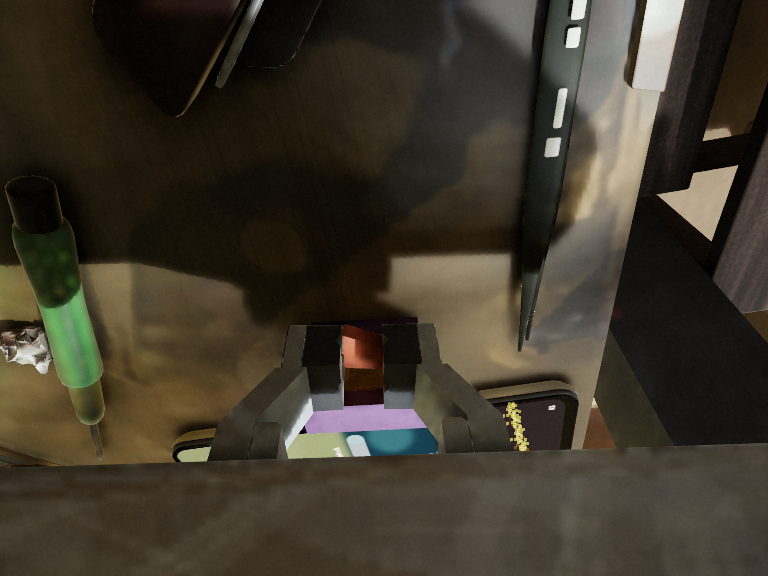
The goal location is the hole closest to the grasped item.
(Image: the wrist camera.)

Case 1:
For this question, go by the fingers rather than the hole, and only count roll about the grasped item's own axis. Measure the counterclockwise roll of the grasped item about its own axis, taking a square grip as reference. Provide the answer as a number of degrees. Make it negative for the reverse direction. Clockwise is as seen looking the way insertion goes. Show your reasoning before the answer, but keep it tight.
Across its leading end, its midline runs from (343, 361) to (384, 363)
Square in the fingers, that would run from (343, 364) to (384, 361)
So it's rolled about 8° clockwise
Answer: -8
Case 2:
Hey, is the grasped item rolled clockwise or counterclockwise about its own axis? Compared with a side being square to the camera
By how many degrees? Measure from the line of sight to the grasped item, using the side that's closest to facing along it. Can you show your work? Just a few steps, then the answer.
Across its leading end, its midline runs from (343, 361) to (384, 363)
Square to the camera, that would run from (343, 365) to (384, 359)
So it's rolled about 13° clockwise
Answer: 13 deg clockwise
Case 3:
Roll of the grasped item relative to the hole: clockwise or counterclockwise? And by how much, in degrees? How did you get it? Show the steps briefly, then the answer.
Across its leading end, its midline runs from (343, 361) to (384, 363)
Matched to the hole, that would run from (343, 363) to (384, 361)
So it's rolled about 7° clockwise
Answer: 7 deg clockwise
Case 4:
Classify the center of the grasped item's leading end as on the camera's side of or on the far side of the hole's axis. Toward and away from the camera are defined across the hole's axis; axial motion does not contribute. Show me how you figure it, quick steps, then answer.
Leading end at (364, 362), hole at (370, 371)
Gap along the axis ≈ 2.3 mm
Pushed straight in, it lands at (364, 367)
Its miss has a component of 5.1 px away from the camera
Scale that way ≈ 2.64 px/mm
Offset = 5.1 / 2.64 = 1.9 mm
Answer: far side
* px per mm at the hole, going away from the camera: 2.7
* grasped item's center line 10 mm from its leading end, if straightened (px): (361, 340)
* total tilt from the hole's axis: 1 deg
